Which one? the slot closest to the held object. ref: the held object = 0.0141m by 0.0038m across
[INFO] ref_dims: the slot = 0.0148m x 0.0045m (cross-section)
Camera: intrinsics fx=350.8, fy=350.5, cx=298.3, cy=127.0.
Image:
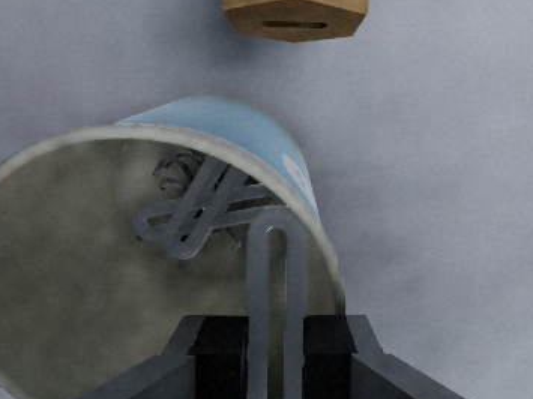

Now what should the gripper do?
Roll the held object 10.2 degrees clockwise, as seen from its tail end. Shift the held object 2.6 mm right and 0.6 mm to the near side. Then push it straight in.
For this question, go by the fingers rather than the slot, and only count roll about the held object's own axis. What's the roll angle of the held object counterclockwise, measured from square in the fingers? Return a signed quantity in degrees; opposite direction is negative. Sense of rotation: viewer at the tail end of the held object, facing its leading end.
11.4
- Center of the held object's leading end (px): (278, 205)
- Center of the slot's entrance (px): (294, 24)
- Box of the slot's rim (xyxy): [261, 20, 327, 28]
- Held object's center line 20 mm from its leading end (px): (276, 292)
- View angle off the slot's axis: 73.4 degrees
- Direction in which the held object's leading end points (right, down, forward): [0.02, -1.00, 0.02]
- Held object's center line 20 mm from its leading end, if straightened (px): (276, 292)
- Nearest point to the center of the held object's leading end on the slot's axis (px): (290, 206)
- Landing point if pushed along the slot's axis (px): (283, 25)
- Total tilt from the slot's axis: 0.6 degrees
